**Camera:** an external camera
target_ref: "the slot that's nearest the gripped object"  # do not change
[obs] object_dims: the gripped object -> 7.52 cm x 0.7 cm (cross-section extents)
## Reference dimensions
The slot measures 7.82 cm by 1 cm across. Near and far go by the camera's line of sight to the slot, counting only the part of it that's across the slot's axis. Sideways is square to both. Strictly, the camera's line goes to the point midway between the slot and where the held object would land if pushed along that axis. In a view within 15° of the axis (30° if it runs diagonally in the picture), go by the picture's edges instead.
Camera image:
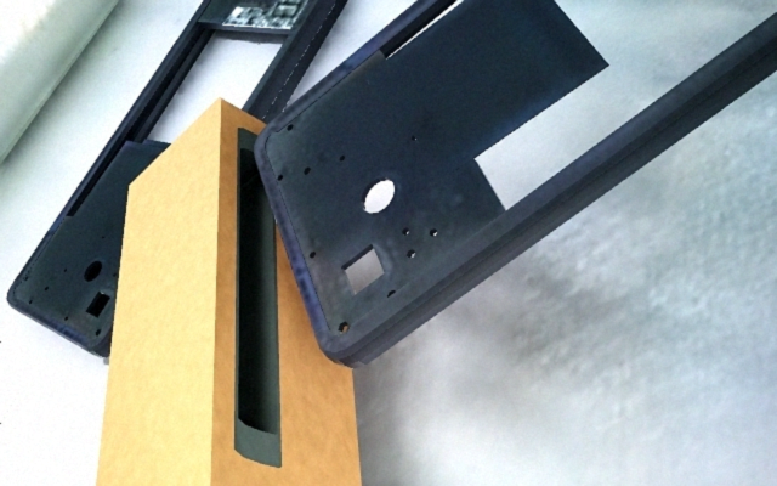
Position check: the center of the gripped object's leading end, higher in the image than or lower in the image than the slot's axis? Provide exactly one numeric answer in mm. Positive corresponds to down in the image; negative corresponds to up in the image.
0

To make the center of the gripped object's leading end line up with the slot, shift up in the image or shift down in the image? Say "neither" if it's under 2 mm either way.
neither

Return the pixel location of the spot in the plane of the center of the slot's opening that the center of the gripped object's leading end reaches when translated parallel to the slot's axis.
(261, 269)

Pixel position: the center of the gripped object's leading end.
(288, 248)

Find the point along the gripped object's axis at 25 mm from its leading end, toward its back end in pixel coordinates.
(374, 181)

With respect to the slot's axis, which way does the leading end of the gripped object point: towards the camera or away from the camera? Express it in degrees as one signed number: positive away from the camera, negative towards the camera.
-17

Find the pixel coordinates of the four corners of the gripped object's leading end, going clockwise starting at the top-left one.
(247, 146), (265, 161), (339, 372), (318, 360)

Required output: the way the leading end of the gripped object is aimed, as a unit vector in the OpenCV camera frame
[-0.78, 0.58, 0.24]

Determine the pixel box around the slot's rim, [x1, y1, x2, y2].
[238, 145, 277, 436]

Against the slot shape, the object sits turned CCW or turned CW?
CCW

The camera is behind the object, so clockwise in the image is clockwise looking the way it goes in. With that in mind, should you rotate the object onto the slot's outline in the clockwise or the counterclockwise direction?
Rotate it in the clockwise direction.

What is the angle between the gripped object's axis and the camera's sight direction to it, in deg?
71

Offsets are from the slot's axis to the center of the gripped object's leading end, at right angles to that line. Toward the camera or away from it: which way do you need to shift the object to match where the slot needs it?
Toward

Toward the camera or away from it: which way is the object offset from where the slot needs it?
Away
